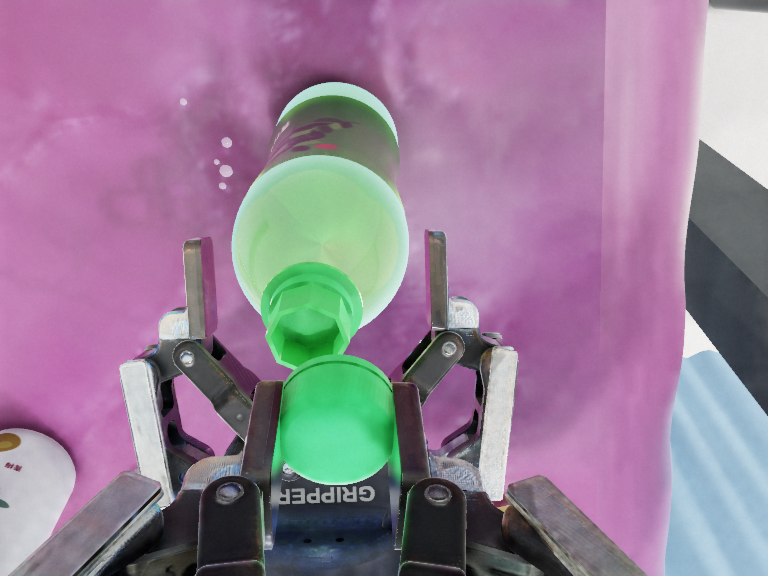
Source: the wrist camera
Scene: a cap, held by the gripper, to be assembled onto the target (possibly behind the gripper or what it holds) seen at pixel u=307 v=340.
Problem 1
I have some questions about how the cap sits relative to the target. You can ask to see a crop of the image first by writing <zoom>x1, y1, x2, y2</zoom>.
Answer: <zoom>200, 310, 430, 540</zoom>
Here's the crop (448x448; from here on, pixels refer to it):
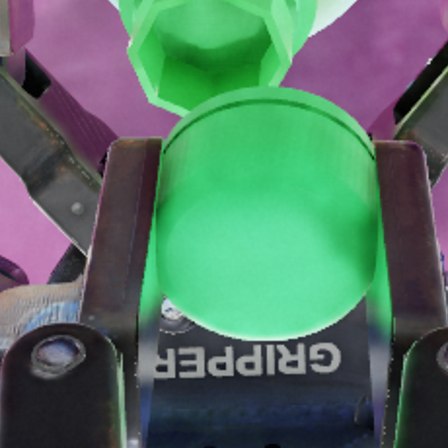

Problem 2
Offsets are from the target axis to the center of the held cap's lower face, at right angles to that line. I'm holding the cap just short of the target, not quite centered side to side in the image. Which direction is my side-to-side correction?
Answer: Leftward.
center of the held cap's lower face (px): (269, 178)
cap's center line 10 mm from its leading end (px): (266, 227)
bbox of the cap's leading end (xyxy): [157, 85, 380, 263]
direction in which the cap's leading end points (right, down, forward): [-0.02, -0.49, 0.87]
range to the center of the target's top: 21.7 cm
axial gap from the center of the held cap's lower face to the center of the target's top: 29 mm
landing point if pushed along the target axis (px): (276, 62)
